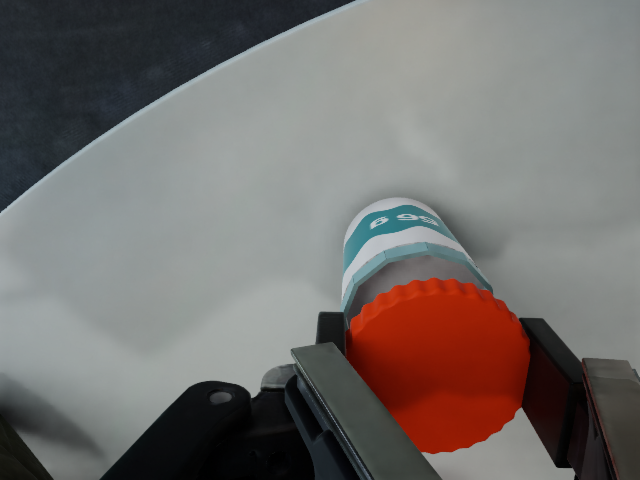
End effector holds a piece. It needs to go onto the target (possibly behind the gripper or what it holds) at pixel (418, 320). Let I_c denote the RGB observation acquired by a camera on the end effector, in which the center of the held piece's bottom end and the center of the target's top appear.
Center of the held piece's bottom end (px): x=431, y=361
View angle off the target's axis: 34.5 deg
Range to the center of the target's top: 17.9 cm
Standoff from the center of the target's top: 14.1 mm
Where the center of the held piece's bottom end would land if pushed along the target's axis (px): x=422, y=332
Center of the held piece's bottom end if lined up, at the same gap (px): x=427, y=349

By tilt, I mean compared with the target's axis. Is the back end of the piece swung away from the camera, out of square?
No

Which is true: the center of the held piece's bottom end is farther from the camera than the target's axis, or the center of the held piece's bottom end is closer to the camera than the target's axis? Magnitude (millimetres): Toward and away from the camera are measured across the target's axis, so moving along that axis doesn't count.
4.3 mm farther
